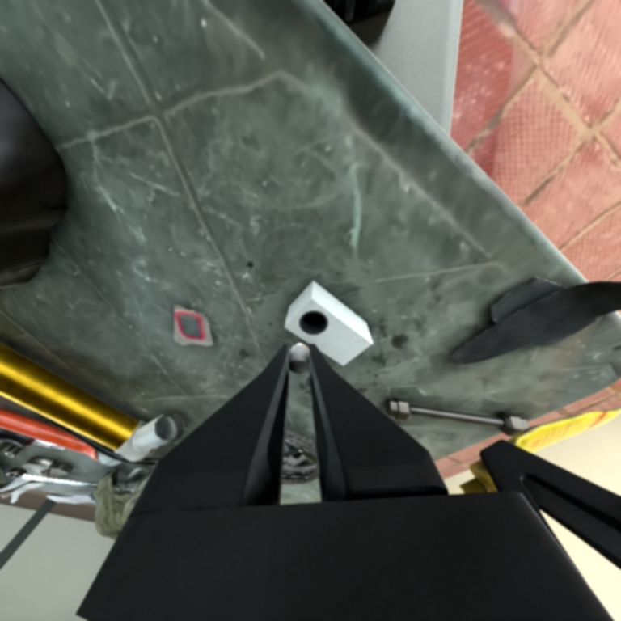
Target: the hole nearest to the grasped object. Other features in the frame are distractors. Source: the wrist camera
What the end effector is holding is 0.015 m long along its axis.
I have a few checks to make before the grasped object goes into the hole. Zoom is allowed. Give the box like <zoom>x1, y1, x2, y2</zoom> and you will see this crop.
<zoom>260, 300, 360, 400</zoom>
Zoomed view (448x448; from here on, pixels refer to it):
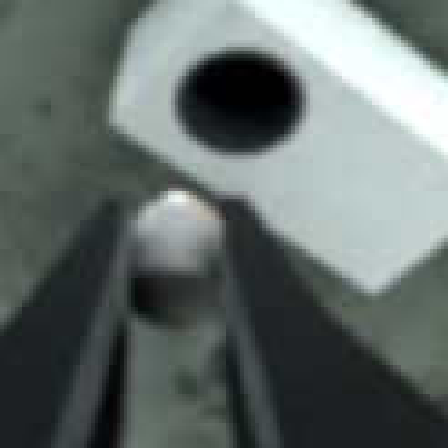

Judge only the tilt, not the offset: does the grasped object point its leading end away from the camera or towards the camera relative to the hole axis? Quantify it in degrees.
towards, 1 degree

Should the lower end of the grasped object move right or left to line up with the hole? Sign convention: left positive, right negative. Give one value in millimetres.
-7.0

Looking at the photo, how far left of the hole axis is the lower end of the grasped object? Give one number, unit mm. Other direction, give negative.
7.0

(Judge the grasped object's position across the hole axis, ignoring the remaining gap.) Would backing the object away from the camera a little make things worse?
Yes

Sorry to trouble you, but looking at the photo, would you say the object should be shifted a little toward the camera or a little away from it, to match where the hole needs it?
toward

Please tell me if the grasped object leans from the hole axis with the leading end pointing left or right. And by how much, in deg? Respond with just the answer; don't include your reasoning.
left, 1 degree

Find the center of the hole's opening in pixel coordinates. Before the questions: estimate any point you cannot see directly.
x=240, y=103

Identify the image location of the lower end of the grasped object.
x=178, y=214

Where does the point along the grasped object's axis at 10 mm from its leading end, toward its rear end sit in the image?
x=172, y=269

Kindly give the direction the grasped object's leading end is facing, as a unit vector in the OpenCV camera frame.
[0.04, -0.54, 0.84]

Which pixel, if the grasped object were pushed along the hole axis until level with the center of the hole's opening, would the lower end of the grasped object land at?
x=188, y=141

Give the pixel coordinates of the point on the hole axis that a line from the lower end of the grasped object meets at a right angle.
x=235, y=175
